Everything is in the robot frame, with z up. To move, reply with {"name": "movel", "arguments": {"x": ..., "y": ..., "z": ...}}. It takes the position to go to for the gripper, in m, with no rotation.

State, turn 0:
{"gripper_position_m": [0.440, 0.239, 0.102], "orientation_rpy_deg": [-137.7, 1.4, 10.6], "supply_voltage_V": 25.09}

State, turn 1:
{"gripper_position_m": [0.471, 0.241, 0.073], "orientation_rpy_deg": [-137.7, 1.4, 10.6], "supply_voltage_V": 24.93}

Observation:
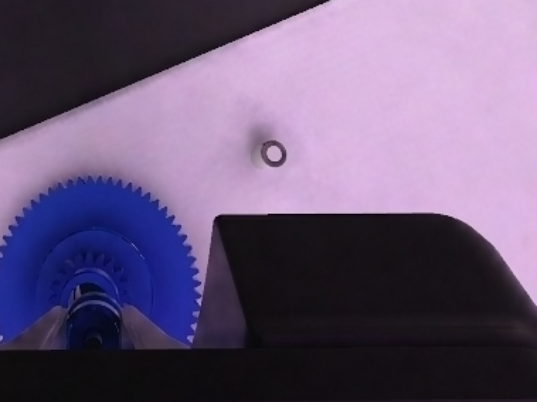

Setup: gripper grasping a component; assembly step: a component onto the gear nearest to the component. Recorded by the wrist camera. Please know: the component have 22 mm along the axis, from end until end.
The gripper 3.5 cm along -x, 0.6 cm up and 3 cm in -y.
{"name": "movel", "arguments": {"x": 0.436, "y": 0.211, "z": 0.079}}
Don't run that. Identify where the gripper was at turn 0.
[0.440, 0.239, 0.102]
